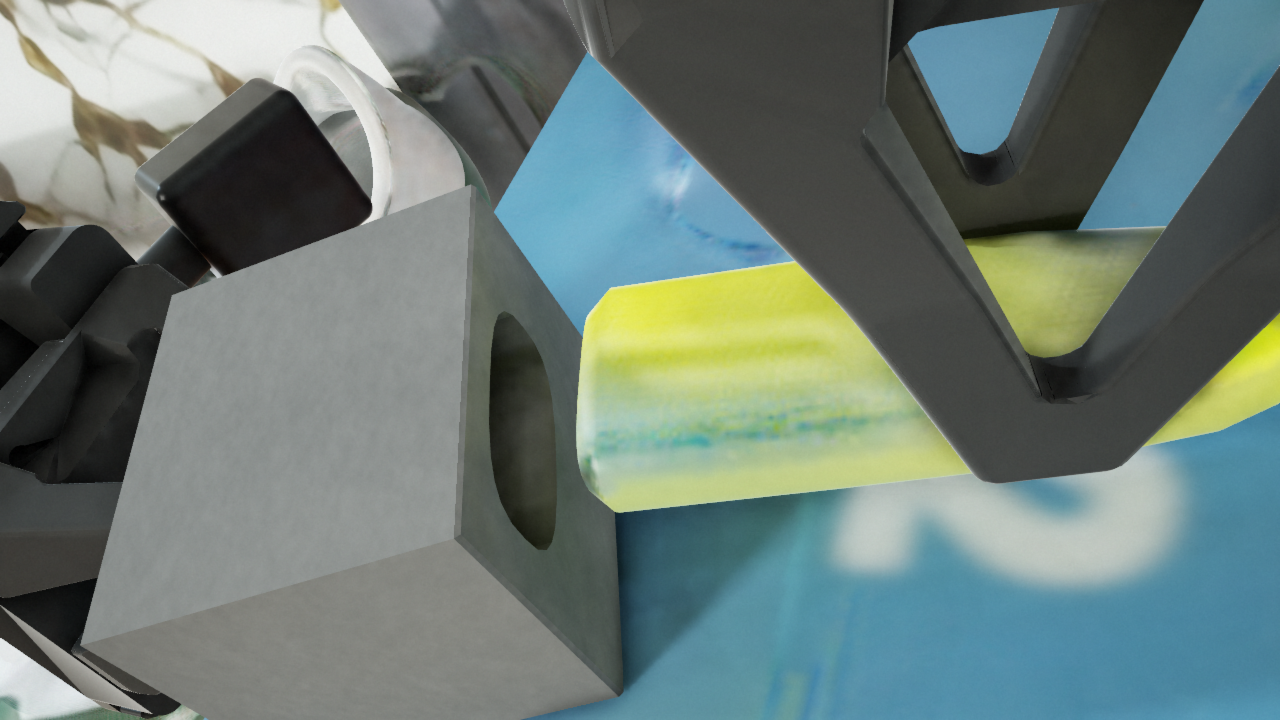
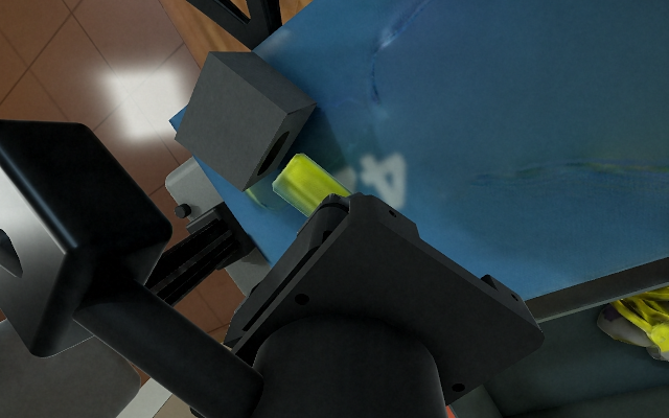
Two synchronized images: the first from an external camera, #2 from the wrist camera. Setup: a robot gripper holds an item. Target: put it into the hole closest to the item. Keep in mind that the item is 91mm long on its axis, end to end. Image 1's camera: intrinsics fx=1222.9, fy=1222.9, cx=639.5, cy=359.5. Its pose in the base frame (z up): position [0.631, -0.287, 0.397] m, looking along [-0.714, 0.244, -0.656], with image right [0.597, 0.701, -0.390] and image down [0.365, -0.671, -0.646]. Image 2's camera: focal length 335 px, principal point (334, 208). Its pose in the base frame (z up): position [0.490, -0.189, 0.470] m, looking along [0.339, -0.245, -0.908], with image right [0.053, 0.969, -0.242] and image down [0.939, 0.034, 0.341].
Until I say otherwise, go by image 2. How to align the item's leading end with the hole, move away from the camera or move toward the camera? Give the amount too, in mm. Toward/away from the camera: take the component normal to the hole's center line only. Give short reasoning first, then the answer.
Image 2: leading end at (283, 168), hole at (273, 153)
Image 1: leading end at (590, 400), hole at (524, 426)
Let g be the gap along the axis, d the offset away from image 2's camera, and s the offset downward in image 2
s ≈ 2.9 mm
In image 2 it looks 9.2 mm out along the axis: 0.98 g + 0.22 d = 9.2
In image 1 it looks -0.6 mm across the axis (down is positive): 0.94 d + 0.34 s = -0.6
Solving: g = 9.8 mm, d = -1.7 mm
Answer: 1.7 mm away
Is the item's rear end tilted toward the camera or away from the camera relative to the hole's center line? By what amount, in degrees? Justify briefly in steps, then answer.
If it were straight, the item would be seen about 80° from end-on
It's seen about 91° from end-on
Its rear end leans 91 - 80 = 11° away from the camera, so its leading end points toward the camera
Answer: 11° away
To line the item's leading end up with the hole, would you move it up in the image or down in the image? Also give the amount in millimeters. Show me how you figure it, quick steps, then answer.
Leading end at (283, 168), hole at (273, 153)
Gap along the axis ≈ 9.8 mm
Pushed straight in, it lands at (269, 157)
Its miss has a component of 5.3 px down in the image
Scale that way ≈ 1.85 px/mm
Offset = 5.3 / 1.85 = 2.9 mm
Answer: 2.9 mm up
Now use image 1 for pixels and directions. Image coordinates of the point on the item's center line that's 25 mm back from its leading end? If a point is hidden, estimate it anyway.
(809, 374)
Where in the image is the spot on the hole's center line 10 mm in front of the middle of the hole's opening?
(601, 402)
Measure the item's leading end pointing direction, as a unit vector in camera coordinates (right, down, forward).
[-0.97, 0.12, 0.20]
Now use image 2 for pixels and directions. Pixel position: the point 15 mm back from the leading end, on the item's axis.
(305, 186)
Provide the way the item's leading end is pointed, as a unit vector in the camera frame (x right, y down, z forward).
[-0.77, -0.60, -0.21]
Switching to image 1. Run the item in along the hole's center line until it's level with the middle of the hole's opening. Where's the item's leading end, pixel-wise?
(513, 424)
